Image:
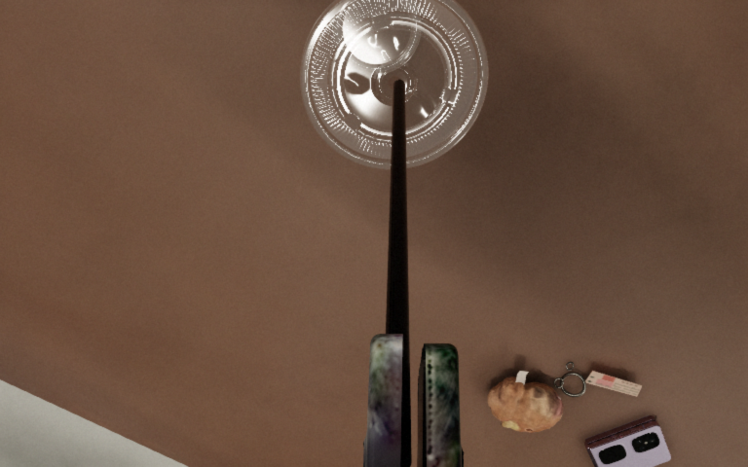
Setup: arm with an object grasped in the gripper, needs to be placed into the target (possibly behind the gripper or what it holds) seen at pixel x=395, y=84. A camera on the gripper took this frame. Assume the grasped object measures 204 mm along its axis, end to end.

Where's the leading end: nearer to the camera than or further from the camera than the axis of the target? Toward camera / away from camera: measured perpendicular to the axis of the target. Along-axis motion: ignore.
Nearer

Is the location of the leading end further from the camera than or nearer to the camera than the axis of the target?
Nearer

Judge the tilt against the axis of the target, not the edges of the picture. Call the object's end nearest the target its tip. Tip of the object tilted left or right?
Right

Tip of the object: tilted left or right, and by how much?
Right by 7°

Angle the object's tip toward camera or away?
away
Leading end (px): (399, 85)
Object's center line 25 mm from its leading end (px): (399, 104)
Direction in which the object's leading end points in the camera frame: [0.04, -0.57, 0.82]
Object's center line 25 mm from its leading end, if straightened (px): (404, 101)
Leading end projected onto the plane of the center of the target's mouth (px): (394, 70)
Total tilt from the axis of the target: 7°
